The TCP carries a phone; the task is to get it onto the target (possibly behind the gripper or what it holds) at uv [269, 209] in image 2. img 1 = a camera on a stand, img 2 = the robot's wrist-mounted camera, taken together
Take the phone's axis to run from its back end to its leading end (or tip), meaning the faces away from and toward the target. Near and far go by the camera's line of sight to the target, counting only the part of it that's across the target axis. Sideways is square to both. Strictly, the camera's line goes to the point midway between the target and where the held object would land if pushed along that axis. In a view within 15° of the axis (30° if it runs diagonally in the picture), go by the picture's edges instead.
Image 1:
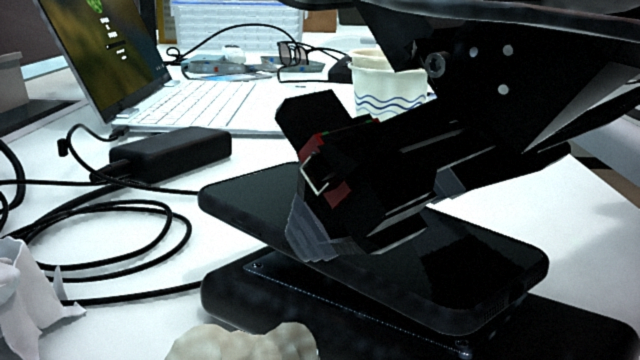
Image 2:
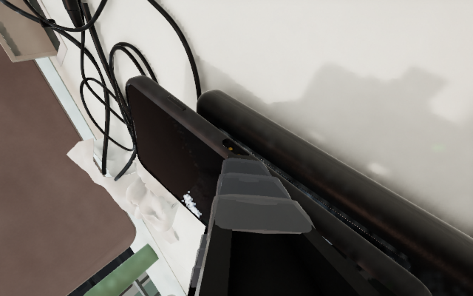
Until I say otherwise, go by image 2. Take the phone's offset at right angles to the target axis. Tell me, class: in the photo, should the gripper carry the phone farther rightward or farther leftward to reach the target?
It should carry it farther rightward.
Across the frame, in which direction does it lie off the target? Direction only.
left
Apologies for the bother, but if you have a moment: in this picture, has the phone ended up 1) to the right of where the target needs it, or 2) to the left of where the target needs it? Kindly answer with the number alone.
2
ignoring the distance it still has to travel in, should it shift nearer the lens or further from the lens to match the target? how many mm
further from the lens, 3.7 mm
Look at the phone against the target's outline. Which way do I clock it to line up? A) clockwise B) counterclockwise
B
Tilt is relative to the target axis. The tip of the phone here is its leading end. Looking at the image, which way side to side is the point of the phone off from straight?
Left
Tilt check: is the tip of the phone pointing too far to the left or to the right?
left
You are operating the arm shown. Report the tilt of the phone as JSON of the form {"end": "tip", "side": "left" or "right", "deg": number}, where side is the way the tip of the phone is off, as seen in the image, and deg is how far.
{"end": "tip", "side": "left", "deg": 3.4}
